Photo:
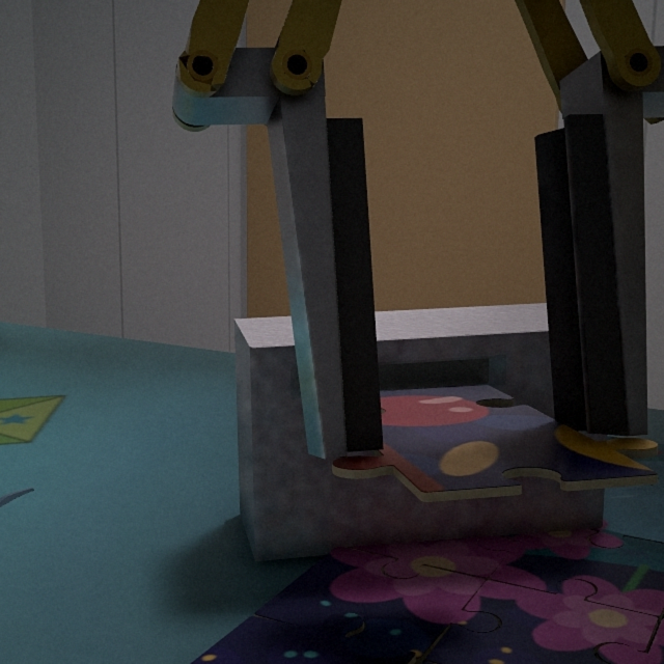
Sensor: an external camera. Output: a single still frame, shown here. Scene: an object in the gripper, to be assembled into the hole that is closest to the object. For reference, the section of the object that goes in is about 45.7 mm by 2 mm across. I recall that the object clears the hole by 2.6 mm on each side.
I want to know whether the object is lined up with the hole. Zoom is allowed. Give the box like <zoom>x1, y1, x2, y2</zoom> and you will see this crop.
<zoom>160, 230, 560, 630</zoom>
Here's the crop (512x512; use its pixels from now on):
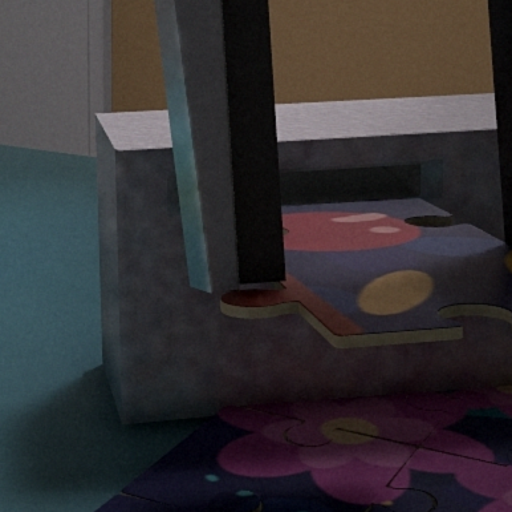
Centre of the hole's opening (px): [307, 187]
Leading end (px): [314, 208]
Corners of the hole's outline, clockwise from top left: [190, 178], [421, 163], [420, 196], [191, 211]
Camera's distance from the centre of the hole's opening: 29.4 cm
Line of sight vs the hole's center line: 22°
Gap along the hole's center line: 15 mm
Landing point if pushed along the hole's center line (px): [295, 189]
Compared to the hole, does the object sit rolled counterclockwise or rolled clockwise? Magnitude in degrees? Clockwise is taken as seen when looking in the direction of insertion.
Clockwise, 1°
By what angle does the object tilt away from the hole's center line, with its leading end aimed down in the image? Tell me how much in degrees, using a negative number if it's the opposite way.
5
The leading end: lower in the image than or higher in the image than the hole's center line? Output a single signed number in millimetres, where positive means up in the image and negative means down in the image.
0
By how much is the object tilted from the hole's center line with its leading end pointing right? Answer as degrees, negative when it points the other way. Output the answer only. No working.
-1
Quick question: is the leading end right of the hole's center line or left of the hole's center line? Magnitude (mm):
Left, 3 mm
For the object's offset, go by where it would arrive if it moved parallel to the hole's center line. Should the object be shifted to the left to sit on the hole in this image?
No
